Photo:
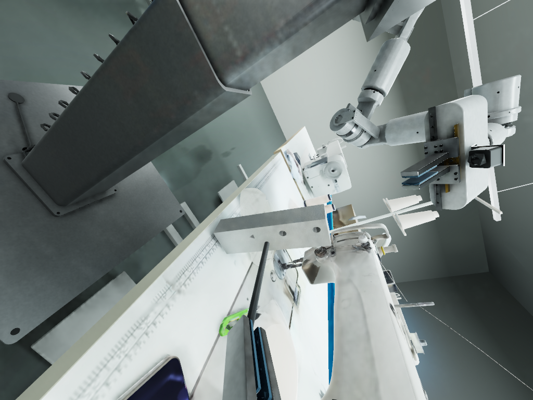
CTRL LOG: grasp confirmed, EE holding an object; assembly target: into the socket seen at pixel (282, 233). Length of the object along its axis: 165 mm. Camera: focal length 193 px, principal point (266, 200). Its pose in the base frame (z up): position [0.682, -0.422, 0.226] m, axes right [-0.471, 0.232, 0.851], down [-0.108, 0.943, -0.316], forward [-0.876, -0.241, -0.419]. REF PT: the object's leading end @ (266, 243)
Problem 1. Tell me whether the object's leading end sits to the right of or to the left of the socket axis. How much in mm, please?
left, 18.8 mm

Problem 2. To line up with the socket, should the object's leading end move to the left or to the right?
right

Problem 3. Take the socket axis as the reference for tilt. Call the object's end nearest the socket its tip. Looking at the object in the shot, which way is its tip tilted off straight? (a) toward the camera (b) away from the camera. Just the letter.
b

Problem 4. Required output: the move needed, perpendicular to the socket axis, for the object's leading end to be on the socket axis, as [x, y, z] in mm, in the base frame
[-6.3, 6.6, 16.6]

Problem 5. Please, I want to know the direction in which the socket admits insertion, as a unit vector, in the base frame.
[-0.72, -0.69, 0.00]

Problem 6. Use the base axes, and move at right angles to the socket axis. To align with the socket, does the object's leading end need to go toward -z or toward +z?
+z

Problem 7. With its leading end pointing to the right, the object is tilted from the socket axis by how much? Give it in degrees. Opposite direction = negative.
-1

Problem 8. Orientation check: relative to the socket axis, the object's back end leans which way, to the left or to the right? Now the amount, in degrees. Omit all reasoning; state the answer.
right, 1°

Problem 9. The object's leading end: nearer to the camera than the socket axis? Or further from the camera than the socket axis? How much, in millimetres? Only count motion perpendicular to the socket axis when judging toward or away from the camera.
further, 2.6 mm
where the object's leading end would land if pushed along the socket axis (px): (269, 232)
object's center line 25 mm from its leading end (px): (264, 255)
